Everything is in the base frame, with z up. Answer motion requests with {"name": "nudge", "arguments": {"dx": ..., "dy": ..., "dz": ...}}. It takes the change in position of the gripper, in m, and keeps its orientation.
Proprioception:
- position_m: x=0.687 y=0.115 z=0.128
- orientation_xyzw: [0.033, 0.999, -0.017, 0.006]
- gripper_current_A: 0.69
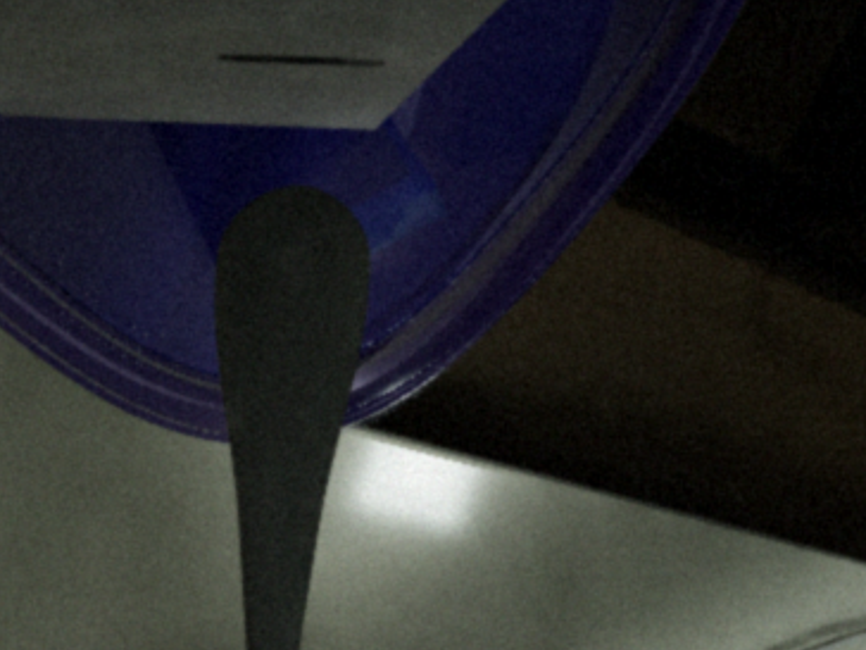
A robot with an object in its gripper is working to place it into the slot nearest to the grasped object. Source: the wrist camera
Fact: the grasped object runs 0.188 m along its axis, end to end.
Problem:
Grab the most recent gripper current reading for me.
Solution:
0.69 A
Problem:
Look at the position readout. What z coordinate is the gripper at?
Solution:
0.128
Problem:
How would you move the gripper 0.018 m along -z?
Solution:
{"name": "nudge", "arguments": {"dx": 0.000, "dy": 0.000, "dz": -0.018}}
